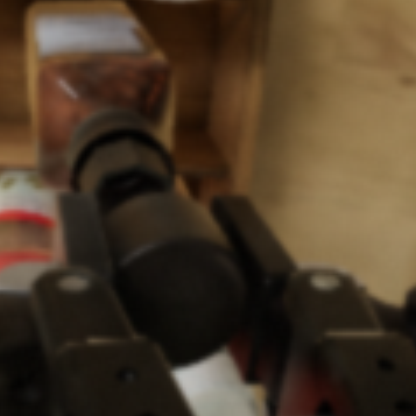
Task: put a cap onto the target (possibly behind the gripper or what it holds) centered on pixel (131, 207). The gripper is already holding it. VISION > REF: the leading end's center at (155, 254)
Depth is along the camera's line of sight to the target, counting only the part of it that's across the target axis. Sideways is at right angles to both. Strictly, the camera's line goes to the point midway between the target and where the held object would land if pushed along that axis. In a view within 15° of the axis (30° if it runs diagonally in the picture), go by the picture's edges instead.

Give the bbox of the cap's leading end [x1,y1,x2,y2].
[88, 192, 221, 312]
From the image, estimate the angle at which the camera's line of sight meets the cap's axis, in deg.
30°
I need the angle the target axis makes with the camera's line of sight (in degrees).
26°
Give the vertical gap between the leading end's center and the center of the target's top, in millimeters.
30.0 mm
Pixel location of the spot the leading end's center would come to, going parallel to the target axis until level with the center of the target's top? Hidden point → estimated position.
(133, 191)
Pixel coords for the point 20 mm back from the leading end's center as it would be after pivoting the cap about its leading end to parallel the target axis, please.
(174, 309)
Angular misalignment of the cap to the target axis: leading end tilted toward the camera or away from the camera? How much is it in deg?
0°
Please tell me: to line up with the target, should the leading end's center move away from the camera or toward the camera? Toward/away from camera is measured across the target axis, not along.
Away
